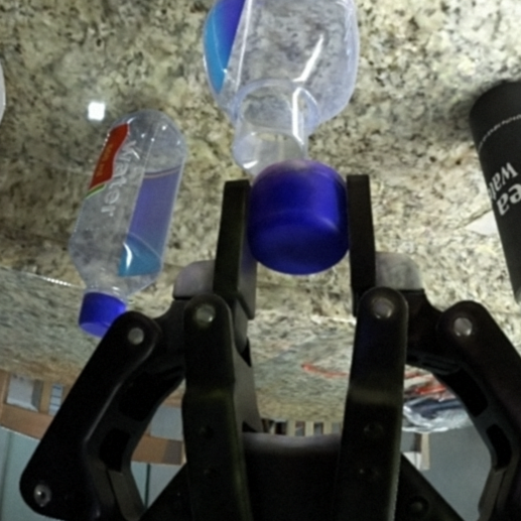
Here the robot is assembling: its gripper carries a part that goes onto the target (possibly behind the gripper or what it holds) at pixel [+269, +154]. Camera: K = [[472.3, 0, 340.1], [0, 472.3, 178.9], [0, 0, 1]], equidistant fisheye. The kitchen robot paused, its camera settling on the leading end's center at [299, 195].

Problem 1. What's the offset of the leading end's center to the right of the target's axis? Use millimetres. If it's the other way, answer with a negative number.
10.4
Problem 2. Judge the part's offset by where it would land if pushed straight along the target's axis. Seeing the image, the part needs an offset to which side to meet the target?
The left
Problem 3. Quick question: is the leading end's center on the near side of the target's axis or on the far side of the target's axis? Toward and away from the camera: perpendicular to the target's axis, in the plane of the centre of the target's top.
far side
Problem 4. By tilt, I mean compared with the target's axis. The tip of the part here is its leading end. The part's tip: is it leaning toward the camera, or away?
away
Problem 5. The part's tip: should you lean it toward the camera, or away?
toward
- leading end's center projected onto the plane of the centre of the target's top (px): [300, 160]
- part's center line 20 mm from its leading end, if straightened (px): [298, 249]
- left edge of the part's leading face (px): [250, 191]
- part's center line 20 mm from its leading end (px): [297, 246]
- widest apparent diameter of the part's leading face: 98 px
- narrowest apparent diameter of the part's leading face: 67 px
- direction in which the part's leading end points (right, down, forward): [-0.03, -0.70, 0.71]
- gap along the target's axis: 14.6 mm
